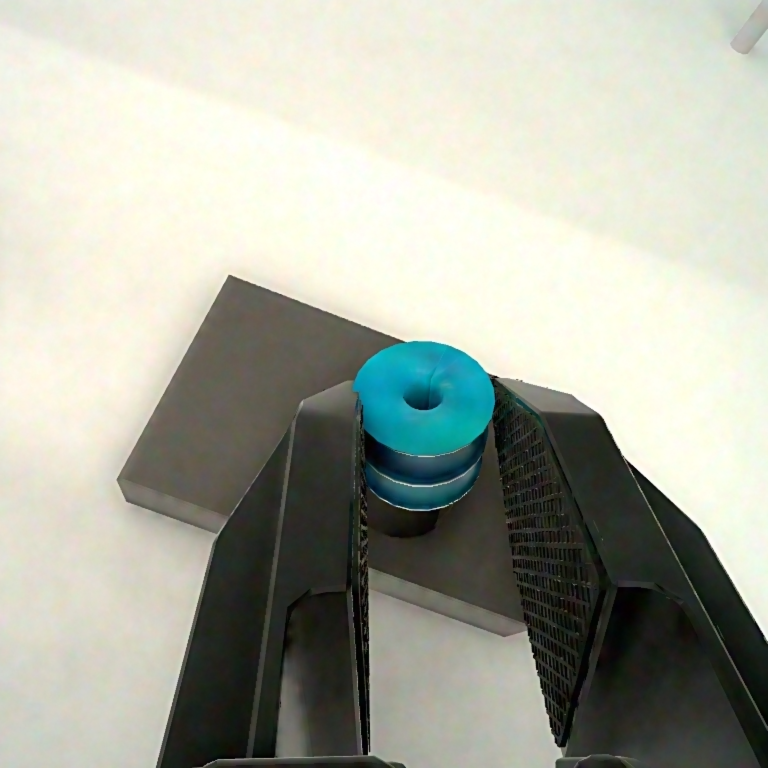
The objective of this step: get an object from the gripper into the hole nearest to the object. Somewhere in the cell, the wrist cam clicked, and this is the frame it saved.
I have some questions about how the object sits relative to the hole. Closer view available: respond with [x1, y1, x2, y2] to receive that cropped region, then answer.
[240, 290, 520, 570]
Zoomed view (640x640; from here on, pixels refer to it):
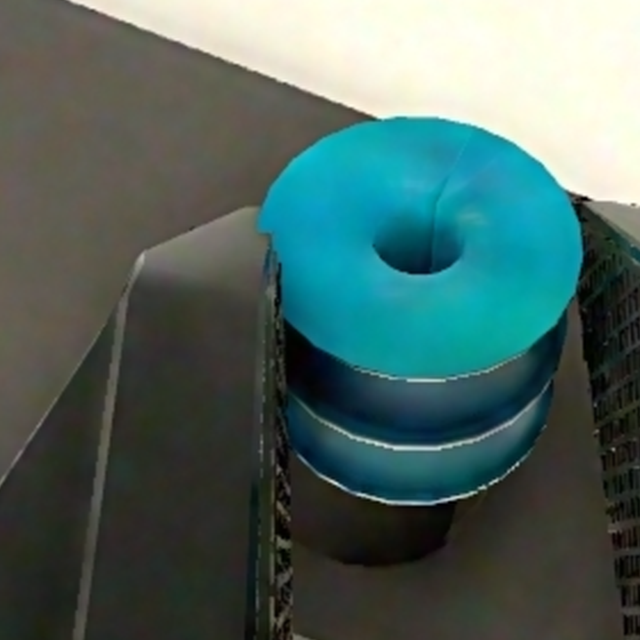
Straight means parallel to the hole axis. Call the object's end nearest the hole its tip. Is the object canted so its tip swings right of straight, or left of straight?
Right
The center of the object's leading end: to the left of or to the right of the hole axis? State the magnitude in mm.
0 mm
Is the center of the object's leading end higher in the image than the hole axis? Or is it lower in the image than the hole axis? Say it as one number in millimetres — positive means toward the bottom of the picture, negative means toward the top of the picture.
0
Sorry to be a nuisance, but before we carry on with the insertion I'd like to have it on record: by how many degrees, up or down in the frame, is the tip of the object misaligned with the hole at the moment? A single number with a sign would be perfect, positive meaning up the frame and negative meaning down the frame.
-11°
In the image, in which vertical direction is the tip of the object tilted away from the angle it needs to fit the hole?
Down
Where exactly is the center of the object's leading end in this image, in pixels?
(408, 375)
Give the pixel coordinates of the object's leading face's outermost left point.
(265, 380)
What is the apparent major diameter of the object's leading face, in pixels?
287 px
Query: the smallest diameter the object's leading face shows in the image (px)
243 px
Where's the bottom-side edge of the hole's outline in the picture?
(367, 567)
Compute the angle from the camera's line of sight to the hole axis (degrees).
24°
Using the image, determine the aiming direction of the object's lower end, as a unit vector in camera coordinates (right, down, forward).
[0.00, 0.62, 0.78]
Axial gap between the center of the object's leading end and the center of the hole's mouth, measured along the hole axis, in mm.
13 mm
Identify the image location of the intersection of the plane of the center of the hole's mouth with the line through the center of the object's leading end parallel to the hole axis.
(366, 433)
